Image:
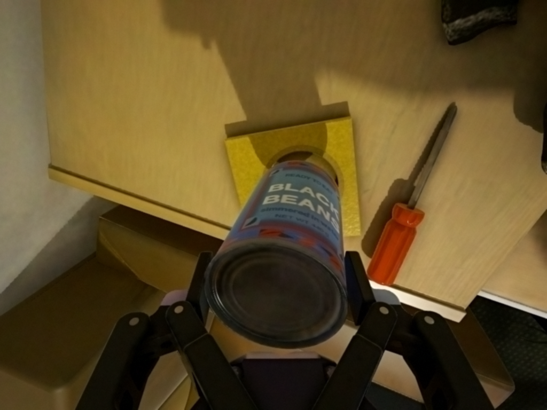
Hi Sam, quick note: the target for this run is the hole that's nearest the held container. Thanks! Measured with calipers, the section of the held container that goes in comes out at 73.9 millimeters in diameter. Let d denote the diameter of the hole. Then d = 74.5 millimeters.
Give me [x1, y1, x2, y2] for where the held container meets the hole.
[170, 90, 430, 350]
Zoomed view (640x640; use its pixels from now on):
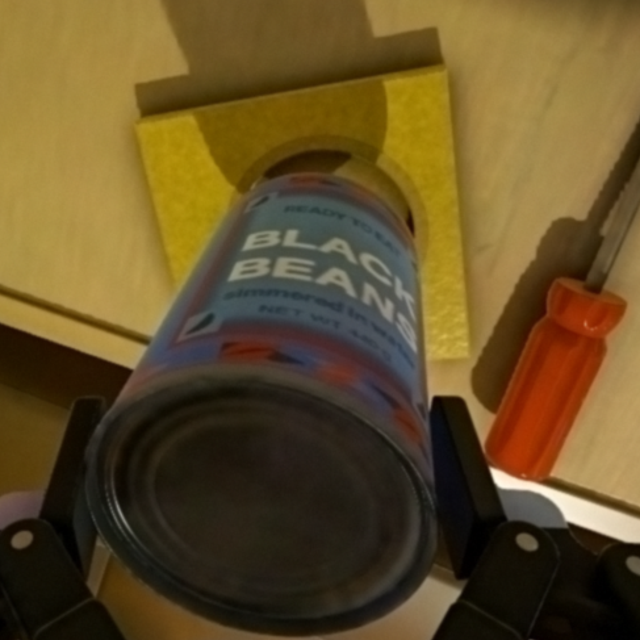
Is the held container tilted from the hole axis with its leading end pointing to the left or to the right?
left
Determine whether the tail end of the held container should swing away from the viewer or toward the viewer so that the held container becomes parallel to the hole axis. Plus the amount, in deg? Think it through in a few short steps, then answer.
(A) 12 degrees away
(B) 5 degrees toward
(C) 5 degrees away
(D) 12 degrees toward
If it were straight, the held container would be seen about 23° from end-on
It's seen about 28° from end-on
Its tail end leans 28 - 23 = 5° away from the viewer, so its leading end points toward the viewer
=> B
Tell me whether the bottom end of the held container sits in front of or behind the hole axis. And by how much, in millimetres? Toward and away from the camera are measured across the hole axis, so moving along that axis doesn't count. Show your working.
Leading end at [312, 271], hole at [324, 237]
Gap along the axis ≈ 50.3 mm
Pushed straight in, it lands at [327, 227]
Its miss has a component of 9.7 px toward the viewer
Scale that way ≈ 2.25 px/mm
Offset = 9.7 / 2.25 = 4.3 mm
=> 4.3 mm in front
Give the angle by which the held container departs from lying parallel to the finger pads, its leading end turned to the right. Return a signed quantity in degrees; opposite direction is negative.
11
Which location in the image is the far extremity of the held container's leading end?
[286, 352]
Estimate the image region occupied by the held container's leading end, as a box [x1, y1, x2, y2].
[211, 172, 419, 358]
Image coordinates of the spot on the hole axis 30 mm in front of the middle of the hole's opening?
[316, 262]
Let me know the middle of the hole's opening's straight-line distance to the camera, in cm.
28.6 cm
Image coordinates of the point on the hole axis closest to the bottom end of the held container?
[309, 282]
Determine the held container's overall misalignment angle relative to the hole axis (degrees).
6
